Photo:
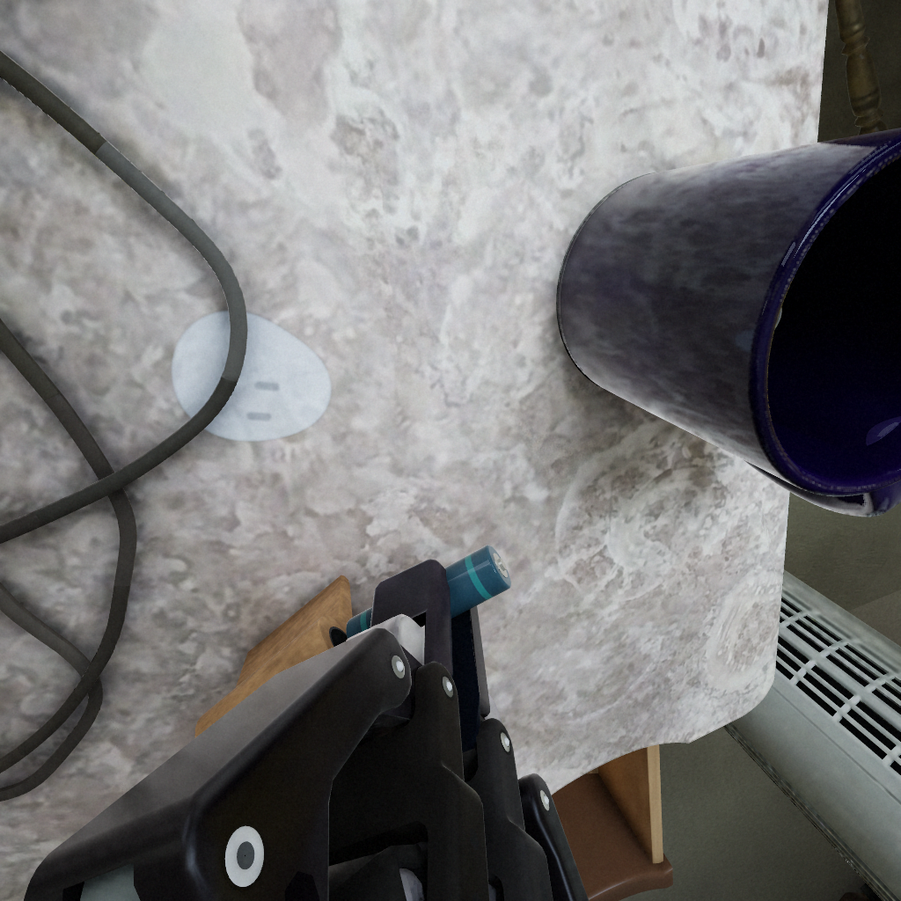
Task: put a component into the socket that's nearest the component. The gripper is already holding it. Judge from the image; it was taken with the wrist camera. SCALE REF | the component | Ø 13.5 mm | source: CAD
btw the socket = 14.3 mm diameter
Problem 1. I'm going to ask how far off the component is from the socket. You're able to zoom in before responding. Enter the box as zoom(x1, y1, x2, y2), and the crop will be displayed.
zoom(310, 520, 520, 730)
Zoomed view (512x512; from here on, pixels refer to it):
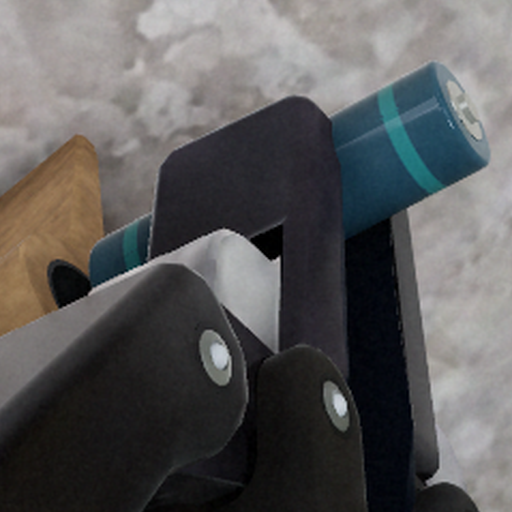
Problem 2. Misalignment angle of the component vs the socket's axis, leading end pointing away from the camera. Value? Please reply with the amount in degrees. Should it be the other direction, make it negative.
10
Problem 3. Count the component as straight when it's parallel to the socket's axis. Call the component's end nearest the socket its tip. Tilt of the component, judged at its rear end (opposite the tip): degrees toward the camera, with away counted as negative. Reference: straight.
10°
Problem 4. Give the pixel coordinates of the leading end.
(117, 293)
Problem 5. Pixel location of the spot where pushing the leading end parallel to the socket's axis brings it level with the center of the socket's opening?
(85, 320)
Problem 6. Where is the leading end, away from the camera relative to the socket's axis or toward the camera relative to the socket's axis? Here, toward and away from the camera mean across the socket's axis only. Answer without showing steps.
Toward
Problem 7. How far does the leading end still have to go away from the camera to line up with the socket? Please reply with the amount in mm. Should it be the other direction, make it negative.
3
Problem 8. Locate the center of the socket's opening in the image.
(90, 312)
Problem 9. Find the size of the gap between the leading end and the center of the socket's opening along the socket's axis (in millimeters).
5 mm
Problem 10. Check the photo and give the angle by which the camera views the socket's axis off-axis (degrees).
70°
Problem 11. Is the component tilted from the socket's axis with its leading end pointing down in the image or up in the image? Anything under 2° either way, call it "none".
Up
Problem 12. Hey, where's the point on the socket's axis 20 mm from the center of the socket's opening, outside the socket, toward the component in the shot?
(213, 210)
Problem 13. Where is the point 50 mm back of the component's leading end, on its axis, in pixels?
(468, 107)
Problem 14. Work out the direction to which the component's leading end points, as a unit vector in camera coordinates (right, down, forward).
[-0.84, 0.50, 0.20]
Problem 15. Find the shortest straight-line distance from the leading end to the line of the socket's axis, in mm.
3 mm
